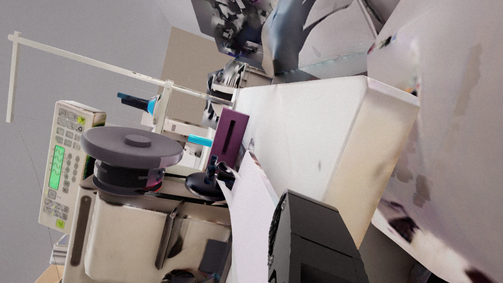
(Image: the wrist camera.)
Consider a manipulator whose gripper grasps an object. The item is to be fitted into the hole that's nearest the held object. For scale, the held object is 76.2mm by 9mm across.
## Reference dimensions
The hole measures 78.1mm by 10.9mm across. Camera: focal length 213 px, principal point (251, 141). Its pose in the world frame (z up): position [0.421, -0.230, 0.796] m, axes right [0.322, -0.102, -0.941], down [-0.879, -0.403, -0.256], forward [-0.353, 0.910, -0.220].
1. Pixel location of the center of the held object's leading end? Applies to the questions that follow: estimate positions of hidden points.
(240, 175)
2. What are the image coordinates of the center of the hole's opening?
(228, 137)
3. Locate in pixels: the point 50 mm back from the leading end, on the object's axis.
(245, 193)
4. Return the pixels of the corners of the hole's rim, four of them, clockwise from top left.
(231, 119), (236, 121), (226, 155), (221, 154)
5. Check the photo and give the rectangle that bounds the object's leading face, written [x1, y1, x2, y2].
[228, 149, 252, 198]
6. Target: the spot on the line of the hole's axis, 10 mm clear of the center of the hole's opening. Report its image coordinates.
(228, 139)
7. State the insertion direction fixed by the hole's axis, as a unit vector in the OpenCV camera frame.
[-0.16, -0.23, 0.96]
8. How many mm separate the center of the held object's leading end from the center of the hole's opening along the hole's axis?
Unclear when looking along the axis: roughly 168 to 215 mm. A side view would help.
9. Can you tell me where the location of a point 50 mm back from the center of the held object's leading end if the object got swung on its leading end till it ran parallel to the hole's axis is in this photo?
(245, 192)
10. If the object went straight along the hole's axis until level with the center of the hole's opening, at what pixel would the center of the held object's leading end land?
(231, 142)
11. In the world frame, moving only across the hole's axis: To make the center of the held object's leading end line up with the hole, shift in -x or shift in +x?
+x
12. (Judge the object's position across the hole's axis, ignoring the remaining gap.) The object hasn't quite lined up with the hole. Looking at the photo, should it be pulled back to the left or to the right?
It should be pulled back to the left.
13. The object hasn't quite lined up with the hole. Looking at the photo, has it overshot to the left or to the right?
It has overshot to the right.
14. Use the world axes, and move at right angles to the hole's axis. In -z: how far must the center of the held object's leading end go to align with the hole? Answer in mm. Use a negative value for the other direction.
-8.2
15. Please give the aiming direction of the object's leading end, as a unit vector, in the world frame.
[-0.15, 0.99, 0.02]
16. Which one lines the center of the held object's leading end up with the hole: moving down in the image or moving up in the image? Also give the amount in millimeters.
up, 11.2 mm
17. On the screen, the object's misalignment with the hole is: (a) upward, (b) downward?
(b) downward
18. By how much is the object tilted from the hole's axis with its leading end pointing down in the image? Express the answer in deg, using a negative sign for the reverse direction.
-2
